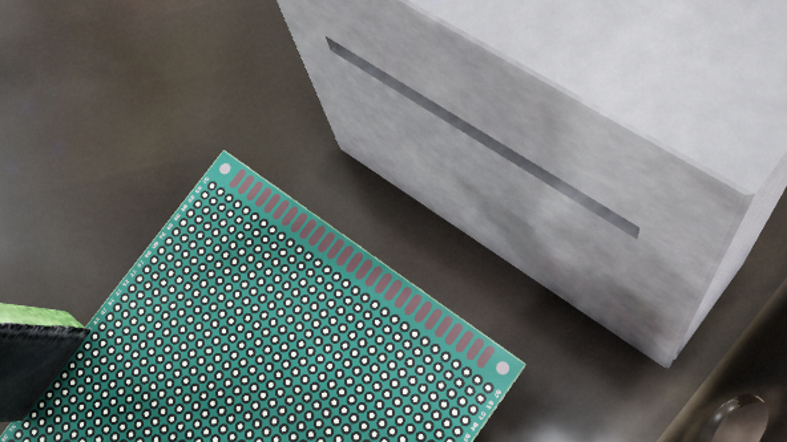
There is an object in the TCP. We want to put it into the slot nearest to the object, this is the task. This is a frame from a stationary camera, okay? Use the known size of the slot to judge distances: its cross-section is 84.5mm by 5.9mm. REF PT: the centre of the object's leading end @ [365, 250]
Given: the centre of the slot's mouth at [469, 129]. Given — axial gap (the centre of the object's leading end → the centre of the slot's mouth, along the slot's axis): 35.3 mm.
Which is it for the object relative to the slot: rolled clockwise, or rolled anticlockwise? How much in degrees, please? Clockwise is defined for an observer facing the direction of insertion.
clockwise, 5°
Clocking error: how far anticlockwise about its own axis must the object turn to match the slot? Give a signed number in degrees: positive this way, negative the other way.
5
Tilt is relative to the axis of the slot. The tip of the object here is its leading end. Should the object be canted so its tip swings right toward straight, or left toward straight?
Right
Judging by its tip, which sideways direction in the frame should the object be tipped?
Right
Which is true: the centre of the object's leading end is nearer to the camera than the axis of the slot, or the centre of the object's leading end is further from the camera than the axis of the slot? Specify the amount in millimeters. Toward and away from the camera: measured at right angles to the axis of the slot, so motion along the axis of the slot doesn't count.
nearer, 0.2 mm
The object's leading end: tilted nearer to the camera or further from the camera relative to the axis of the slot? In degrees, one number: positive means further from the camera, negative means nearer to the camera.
-7
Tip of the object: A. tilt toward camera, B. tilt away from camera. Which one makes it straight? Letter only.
B
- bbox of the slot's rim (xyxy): [325, 35, 640, 239]
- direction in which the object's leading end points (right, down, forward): [0.59, -0.80, 0.12]
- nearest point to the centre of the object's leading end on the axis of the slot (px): [365, 251]
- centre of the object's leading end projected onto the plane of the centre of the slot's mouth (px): [468, 128]
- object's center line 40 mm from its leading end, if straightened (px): [235, 401]
